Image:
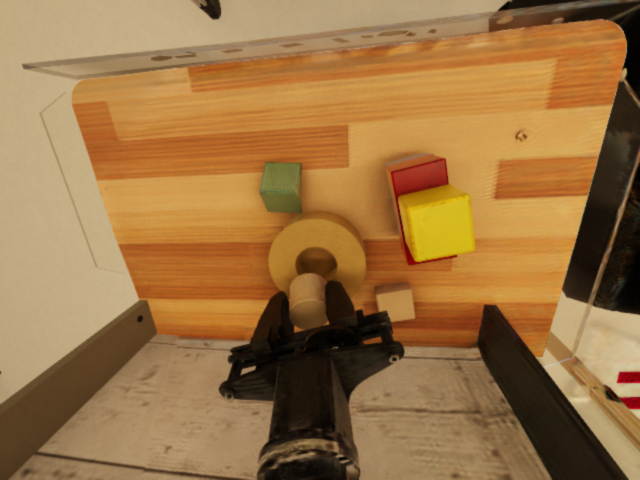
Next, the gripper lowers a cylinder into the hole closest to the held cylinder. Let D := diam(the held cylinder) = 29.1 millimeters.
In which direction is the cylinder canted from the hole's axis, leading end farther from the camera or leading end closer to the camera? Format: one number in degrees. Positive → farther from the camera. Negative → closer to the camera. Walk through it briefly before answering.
Leading end at x=309, y=287
20 mm back along its center line: x=309, y=306
If it were straight, that would be at x=304, y=301
The difference has a component of 3.3 px farther from the camera
At about 1.19 px/mm, that's 3.3 / 1.19 = 2.8 mm
Its tail end leans asin(2.8 / 20) = 8° that way, so its leading end points closer to the camera
Answer: -8

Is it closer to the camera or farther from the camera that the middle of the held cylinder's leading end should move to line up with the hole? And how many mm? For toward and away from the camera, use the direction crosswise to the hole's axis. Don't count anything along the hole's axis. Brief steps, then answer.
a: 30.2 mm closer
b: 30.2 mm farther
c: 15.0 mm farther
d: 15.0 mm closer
Leading end at x=309, y=287, hole at x=316, y=266
Gap along the axis ≈ 8.4 mm
Pushed straight in, it lands at x=310, y=282
Its miss has a component of 16.6 px farther from the camera
Scale that way ≈ 1.11 px/mm
Offset = 16.6 / 1.11 = 15.0 mm
Answer: d

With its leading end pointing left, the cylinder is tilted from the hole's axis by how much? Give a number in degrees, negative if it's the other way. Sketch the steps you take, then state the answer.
Leading end at x=309, y=287
20 mm back along its center line: x=309, y=306
If it were straight, that would be at x=304, y=301
The difference has a component of 6.1 px right
At about 1.41 px/mm, that's 6.1 / 1.41 = 4.3 mm
Its tail end leans asin(4.3 / 20) = 12° that way, so its leading end points left
Answer: 12
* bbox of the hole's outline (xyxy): [295, 246, 337, 285]
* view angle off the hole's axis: 27°
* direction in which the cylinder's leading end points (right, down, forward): [-0.06, -0.52, 0.85]
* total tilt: 15°
